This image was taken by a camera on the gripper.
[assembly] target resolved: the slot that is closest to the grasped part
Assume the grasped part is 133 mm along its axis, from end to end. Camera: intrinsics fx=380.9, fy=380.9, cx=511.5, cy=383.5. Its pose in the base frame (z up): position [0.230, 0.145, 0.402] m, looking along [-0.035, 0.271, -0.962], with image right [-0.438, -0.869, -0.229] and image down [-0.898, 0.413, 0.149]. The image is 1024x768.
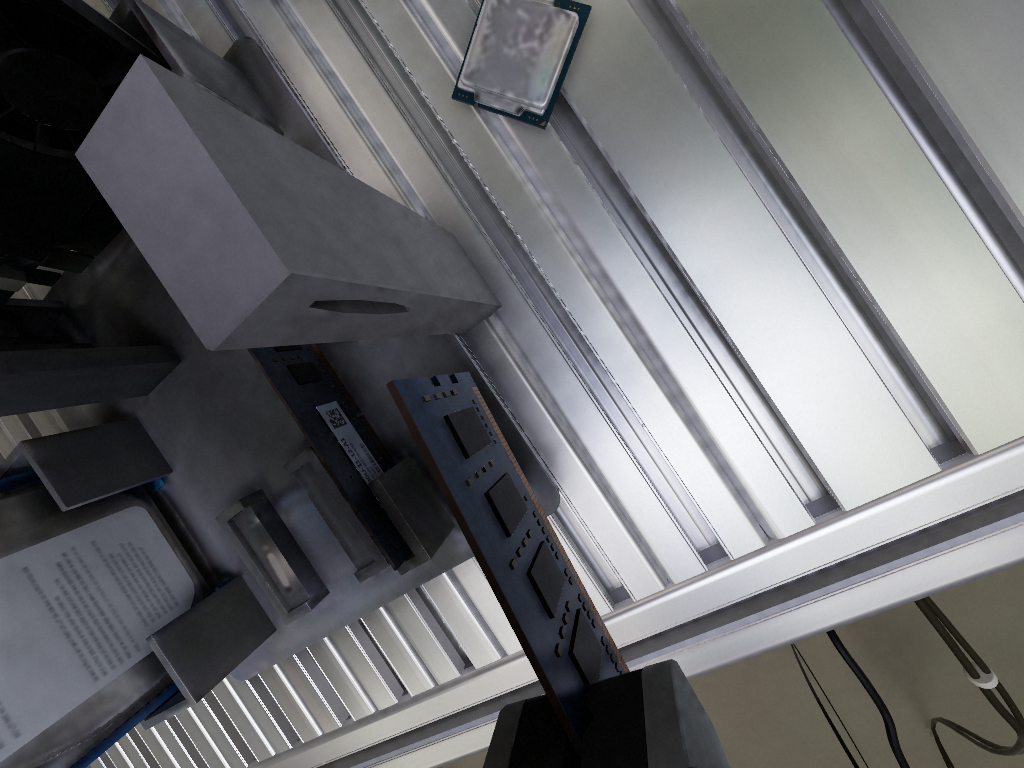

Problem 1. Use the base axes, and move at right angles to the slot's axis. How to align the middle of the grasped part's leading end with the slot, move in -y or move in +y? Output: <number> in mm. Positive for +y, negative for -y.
2.4
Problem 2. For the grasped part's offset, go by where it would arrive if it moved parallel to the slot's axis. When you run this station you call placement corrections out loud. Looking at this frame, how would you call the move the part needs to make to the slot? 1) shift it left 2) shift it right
1
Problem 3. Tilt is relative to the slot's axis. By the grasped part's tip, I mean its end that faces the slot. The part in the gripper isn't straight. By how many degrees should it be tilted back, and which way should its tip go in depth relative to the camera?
3°, tip toward the camera
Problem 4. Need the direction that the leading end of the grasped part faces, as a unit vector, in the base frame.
[0.99, 0.07, -0.09]
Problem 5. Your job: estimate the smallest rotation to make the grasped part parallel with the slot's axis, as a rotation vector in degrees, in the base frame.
[1, -5, 4]
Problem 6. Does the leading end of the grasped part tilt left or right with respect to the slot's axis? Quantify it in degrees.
Right, 6°
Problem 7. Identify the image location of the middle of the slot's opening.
(371, 307)
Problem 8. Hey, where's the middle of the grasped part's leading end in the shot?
(435, 376)
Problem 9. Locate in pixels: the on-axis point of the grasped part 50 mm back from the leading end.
(562, 617)
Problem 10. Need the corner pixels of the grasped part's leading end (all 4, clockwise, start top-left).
(385, 384), (392, 380), (468, 371), (464, 374)
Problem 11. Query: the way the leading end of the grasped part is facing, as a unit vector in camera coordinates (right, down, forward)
[-0.48, -0.88, 0.07]
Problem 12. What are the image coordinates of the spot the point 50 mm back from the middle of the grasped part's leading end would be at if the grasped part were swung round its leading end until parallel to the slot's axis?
(582, 593)
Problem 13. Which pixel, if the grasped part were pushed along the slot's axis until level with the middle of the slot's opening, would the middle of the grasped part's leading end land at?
(383, 300)
